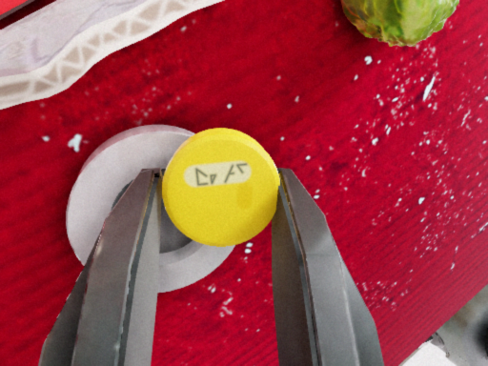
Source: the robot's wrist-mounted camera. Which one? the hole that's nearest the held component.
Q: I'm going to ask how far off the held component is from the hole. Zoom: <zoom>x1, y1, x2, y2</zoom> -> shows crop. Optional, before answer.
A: <zoom>80, 0, 370, 290</zoom>
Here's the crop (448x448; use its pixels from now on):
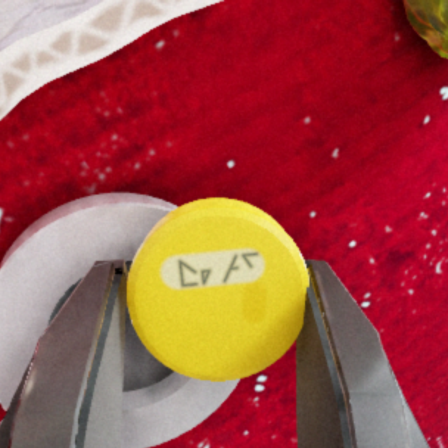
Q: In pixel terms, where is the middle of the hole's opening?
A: [133, 338]
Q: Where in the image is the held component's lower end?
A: [218, 281]
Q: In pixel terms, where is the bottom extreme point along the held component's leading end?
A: [220, 357]
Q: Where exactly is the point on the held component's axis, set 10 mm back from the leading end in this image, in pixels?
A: [220, 296]
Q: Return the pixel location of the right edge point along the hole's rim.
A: [210, 326]
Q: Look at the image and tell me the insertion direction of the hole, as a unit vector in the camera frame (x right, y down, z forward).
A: [-0.37, -0.30, 0.88]
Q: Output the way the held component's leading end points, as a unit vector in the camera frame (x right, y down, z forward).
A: [-0.10, -0.26, 0.96]
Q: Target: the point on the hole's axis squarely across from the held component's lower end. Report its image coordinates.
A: [139, 354]
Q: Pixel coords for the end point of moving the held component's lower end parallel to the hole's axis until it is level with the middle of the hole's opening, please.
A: [207, 270]
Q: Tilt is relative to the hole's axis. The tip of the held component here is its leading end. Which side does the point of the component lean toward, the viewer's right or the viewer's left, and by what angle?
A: The viewer's right, 16°
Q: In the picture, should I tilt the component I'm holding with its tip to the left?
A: Yes
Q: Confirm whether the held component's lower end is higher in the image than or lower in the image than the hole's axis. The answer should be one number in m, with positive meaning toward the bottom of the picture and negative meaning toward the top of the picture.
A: -0.0125
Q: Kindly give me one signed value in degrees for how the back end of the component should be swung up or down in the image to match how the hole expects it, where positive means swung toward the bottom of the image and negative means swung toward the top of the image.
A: +4°
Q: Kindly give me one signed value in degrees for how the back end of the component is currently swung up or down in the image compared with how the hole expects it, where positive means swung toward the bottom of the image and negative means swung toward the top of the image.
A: -4°
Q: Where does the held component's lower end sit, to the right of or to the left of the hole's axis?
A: Right
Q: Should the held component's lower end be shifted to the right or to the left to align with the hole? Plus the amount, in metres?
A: Left, 0.0158 m
